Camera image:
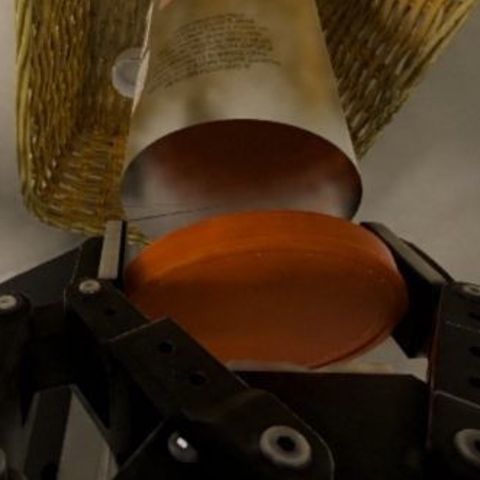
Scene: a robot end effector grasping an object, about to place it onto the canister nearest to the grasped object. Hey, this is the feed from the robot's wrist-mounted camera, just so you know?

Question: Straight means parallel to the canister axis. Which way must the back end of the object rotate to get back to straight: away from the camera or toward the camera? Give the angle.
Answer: Away from the camera, 2.6°
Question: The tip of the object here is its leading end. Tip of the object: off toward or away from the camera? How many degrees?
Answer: Away, 2.6°
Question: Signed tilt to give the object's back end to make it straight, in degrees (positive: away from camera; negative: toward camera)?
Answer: +2.6°
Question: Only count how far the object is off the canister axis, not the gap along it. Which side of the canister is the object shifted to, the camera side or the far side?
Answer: The far side, 8 mm.
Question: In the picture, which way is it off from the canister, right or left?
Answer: right
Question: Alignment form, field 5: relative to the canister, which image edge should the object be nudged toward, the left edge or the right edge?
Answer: Left edge
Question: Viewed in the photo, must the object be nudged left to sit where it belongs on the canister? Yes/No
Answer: Yes
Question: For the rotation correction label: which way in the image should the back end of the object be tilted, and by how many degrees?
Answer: Left, 6.8°
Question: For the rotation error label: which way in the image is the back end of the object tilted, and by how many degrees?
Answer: Right, 6.8°
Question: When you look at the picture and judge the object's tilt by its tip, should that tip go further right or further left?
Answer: The tip should go further right.
